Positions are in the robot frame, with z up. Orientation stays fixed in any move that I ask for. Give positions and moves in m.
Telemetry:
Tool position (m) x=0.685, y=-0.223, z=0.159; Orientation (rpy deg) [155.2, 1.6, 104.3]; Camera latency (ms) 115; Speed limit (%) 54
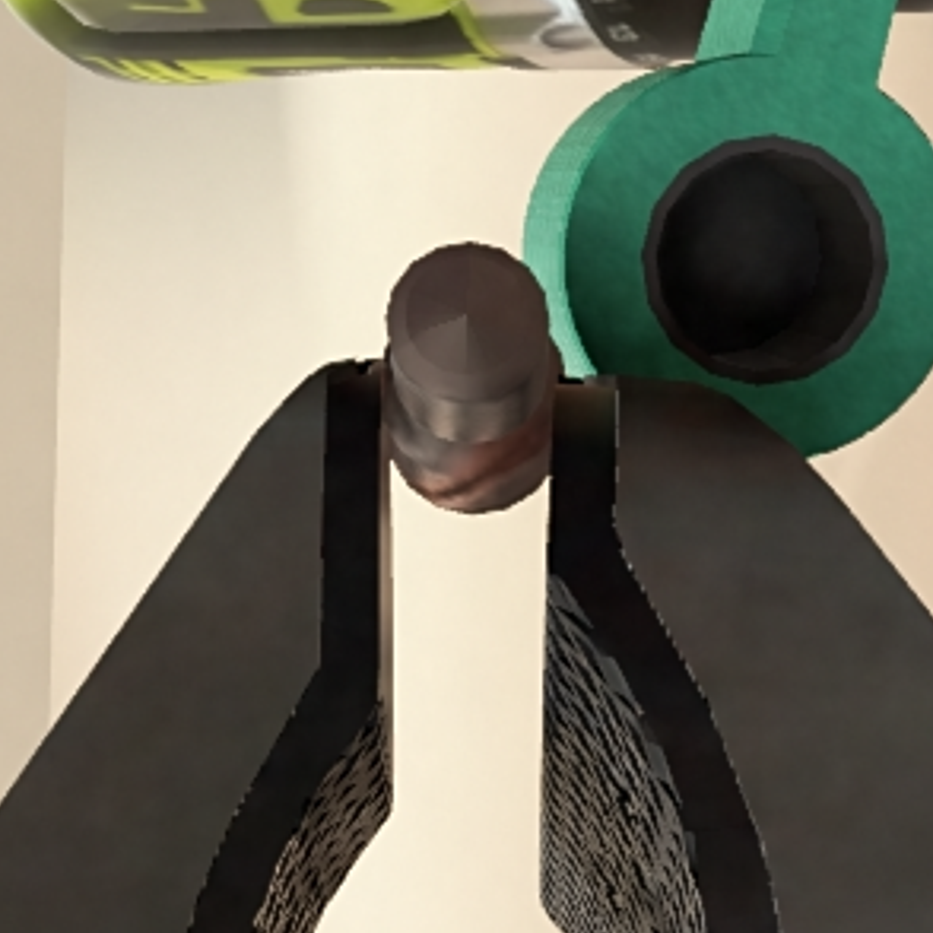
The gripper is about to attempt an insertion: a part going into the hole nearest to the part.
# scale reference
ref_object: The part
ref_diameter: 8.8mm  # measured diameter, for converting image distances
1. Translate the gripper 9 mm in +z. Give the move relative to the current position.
x=0.000, y=0.000, z=0.009
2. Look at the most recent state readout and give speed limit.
54%
